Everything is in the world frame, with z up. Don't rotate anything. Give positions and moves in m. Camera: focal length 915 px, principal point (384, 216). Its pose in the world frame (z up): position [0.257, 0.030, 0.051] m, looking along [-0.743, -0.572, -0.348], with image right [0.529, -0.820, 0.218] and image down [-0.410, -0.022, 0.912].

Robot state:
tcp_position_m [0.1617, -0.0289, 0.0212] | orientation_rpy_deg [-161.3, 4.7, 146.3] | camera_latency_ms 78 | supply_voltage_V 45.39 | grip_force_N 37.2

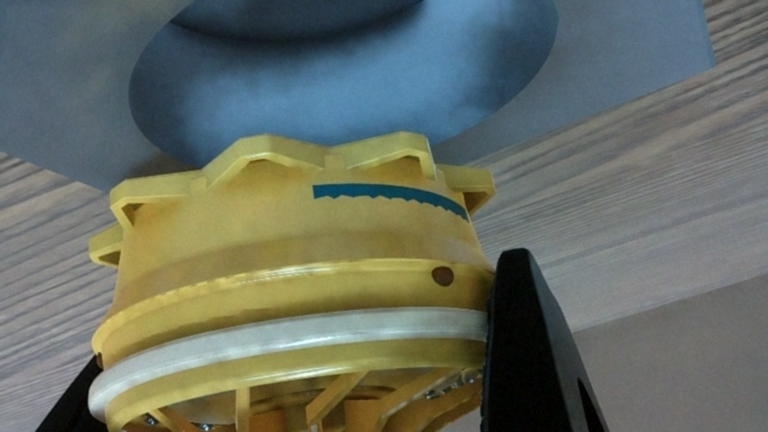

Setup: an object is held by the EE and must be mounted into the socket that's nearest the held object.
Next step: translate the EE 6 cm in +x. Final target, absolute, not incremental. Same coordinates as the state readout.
[0.2217, -0.0289, 0.0212]

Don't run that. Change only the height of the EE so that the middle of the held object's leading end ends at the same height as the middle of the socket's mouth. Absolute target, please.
[0.1617, -0.0289, 0.0089]
